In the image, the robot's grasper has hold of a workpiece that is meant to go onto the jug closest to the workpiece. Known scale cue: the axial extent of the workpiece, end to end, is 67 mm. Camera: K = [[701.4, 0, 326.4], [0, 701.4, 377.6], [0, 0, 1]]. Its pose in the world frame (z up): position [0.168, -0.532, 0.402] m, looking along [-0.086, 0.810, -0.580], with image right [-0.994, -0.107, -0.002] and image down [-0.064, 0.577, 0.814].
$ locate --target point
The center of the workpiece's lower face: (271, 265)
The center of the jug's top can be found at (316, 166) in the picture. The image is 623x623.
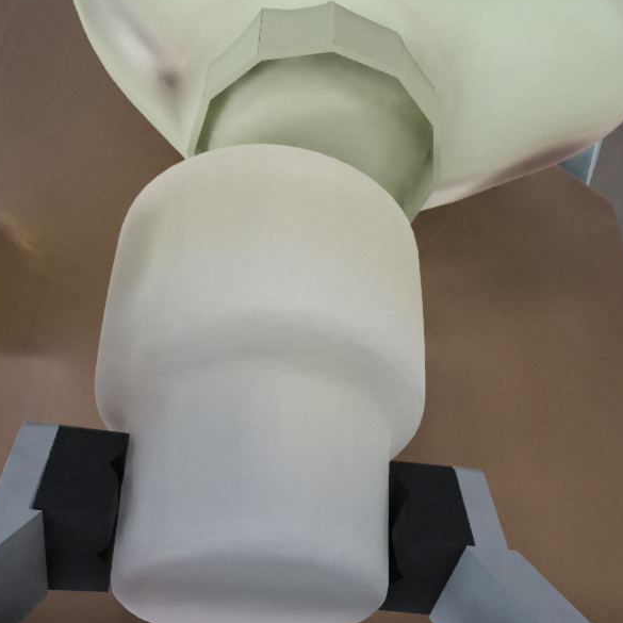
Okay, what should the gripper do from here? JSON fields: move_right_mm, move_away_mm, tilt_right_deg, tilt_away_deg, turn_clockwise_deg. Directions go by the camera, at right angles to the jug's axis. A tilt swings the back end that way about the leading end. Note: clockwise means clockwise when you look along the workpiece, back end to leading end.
{"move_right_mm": 8.1, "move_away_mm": -10.0, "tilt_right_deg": 0, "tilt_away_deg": 1, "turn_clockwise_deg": 0}
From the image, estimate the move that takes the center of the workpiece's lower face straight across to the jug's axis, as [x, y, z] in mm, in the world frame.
[-7.8, -10.3, 0.0]
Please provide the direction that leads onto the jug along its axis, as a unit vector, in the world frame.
[0.00, 0.00, -1.00]
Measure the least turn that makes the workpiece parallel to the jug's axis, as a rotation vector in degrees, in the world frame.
[-1, 0, 0]
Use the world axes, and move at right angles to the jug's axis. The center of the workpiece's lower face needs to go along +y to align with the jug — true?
no
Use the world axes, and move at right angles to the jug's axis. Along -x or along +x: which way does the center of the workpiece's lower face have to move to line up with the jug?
-x
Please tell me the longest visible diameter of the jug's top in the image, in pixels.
255
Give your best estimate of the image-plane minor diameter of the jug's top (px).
212
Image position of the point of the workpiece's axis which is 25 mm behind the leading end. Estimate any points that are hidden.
(264, 365)
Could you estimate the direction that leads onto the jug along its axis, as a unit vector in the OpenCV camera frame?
[0.00, -0.81, 0.58]
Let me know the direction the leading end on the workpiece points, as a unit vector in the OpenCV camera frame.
[0.00, -0.80, 0.59]
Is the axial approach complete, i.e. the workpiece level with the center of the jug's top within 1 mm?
no
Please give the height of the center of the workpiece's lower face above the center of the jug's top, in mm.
19
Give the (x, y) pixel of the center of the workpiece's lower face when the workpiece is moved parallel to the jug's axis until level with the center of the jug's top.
(275, 202)
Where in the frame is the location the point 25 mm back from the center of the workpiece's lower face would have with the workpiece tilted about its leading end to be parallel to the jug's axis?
(264, 367)
